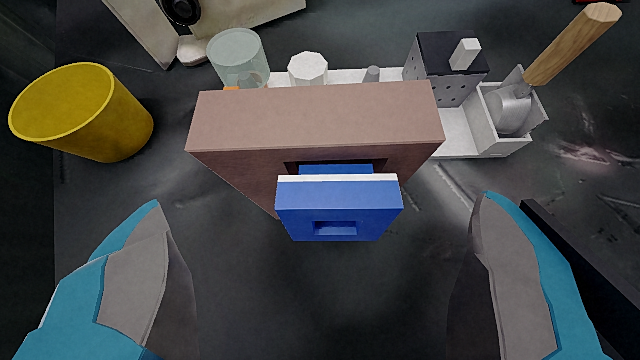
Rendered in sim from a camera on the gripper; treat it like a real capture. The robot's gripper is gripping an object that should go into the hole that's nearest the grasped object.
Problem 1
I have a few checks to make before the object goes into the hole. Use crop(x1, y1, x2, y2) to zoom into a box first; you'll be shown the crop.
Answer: crop(190, 90, 430, 330)
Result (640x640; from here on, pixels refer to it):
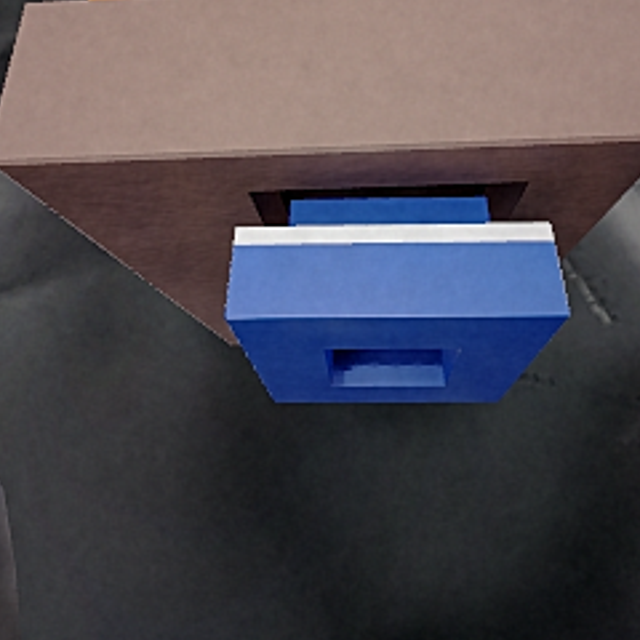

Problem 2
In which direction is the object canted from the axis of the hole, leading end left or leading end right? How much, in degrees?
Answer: 0°

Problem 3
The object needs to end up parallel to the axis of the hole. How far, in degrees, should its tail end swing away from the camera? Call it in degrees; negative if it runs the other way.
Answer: 9

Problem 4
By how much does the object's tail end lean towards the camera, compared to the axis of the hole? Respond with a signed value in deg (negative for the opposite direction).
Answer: 9

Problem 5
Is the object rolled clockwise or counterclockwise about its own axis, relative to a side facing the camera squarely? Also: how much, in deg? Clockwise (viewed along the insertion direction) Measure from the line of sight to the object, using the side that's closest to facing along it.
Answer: 3° clockwise

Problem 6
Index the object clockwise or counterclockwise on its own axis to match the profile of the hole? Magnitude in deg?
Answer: 1° counterclockwise

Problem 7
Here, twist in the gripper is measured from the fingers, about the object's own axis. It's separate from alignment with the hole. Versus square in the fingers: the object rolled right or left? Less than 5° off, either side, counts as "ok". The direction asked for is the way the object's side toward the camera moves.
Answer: ok

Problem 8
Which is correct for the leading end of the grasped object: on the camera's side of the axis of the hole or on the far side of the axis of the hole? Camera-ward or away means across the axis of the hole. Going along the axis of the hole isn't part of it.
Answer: camera's side

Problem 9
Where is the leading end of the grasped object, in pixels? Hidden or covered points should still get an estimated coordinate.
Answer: [385, 245]

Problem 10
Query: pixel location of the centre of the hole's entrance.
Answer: [385, 238]

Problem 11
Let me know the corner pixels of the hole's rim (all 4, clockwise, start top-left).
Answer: [247, 191], [529, 181], [479, 270], [289, 276]

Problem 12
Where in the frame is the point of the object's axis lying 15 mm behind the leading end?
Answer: [388, 322]

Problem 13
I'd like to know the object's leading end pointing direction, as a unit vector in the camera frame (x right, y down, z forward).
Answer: [0.00, -0.86, 0.50]

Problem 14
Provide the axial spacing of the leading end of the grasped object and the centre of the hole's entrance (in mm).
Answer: 4.3

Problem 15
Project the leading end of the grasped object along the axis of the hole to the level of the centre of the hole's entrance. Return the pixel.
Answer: [384, 224]

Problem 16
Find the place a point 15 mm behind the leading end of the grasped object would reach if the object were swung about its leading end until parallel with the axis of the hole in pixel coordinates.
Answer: [388, 326]
